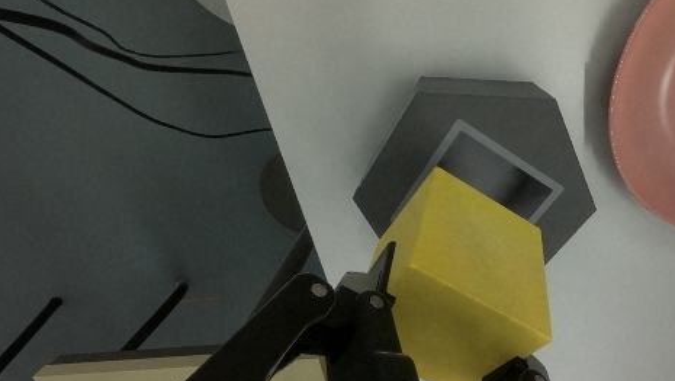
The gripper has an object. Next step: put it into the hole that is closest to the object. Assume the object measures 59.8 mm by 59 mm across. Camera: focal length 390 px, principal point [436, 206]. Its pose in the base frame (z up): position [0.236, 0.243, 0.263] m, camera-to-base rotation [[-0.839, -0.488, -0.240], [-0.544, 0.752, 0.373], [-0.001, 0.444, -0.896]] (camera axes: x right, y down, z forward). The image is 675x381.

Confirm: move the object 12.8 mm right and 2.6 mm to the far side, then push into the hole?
No. Swing the object's tail end 9° right and 10° to the near side, pivoting on its leading end. Then make that move, and push it straight in.

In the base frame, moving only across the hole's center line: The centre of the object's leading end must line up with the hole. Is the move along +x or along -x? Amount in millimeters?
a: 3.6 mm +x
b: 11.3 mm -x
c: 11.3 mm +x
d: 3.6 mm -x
b

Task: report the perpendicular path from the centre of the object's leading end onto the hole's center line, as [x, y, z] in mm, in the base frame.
[-11.3, -6.6, 0.0]

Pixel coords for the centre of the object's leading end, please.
[455, 235]

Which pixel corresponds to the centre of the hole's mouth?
[475, 204]

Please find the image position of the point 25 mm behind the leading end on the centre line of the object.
[450, 271]

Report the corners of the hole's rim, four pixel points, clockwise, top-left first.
[460, 129], [553, 190], [487, 267], [399, 218]

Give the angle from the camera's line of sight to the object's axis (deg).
42°

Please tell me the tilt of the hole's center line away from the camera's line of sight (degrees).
27°

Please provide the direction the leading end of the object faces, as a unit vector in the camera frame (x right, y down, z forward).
[0.14, -0.61, 0.78]

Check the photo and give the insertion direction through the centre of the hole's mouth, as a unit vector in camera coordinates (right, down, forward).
[0.00, -0.44, 0.90]

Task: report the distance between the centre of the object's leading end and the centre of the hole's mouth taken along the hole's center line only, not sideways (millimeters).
36.0 mm

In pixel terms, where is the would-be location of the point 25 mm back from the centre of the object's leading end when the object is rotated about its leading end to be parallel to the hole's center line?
[458, 263]

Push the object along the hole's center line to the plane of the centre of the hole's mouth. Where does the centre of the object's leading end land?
[453, 203]

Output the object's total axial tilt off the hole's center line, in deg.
14°
